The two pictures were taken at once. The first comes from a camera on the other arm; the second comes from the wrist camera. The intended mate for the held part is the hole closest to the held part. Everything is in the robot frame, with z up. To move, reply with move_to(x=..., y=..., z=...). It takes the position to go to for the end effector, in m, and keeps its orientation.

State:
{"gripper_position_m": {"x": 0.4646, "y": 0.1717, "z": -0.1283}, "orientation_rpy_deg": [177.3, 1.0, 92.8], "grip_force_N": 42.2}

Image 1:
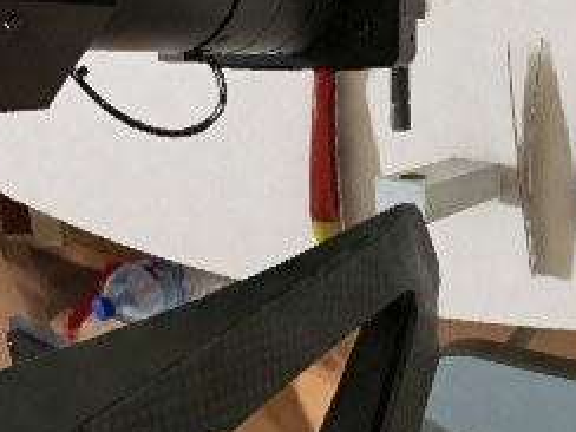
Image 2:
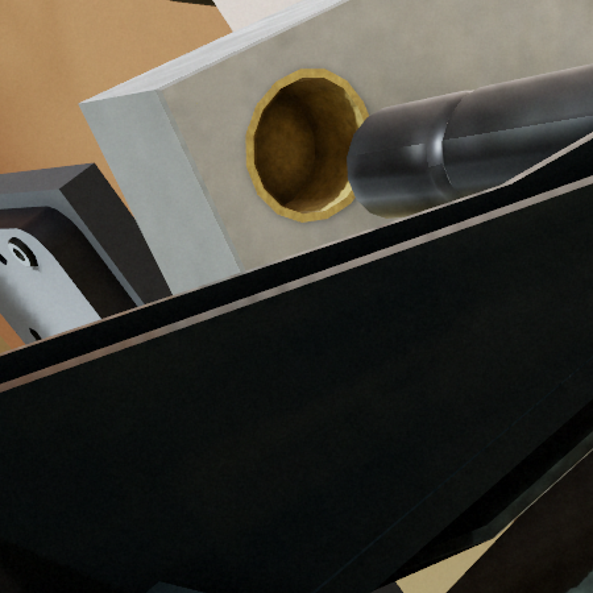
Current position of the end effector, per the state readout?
{"x": 0.4646, "y": 0.1717, "z": -0.1283}

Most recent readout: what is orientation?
[177.3, 1.0, 92.8]
